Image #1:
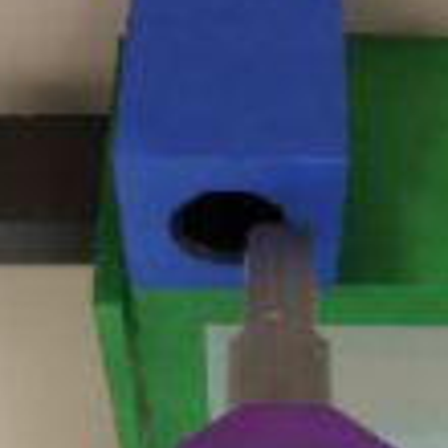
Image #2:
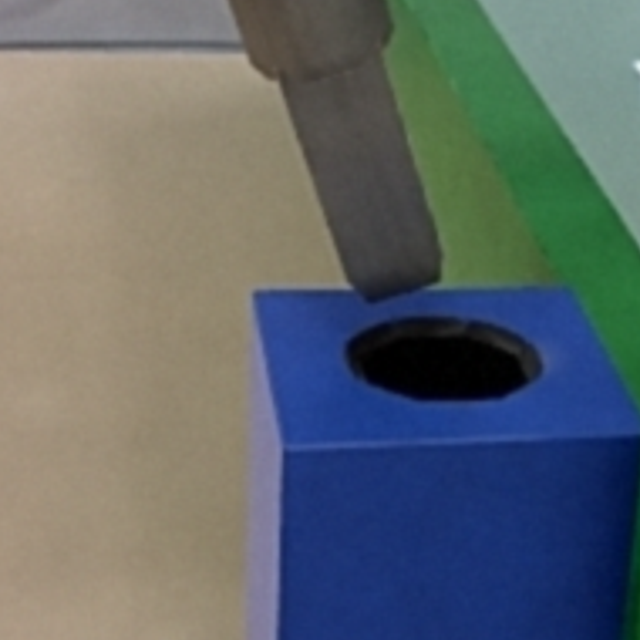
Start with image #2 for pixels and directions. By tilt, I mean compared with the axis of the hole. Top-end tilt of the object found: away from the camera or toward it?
The top end is tilted 4.1° toward the camera.
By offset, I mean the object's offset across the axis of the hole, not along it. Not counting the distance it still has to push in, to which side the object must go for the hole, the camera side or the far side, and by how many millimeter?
To the camera side, 5.6 mm.
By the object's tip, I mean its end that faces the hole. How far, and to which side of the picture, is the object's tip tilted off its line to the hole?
18.4° to the right
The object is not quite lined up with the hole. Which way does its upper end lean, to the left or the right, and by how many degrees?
To the left, 18.4°
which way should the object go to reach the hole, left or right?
right
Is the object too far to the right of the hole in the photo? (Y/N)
N
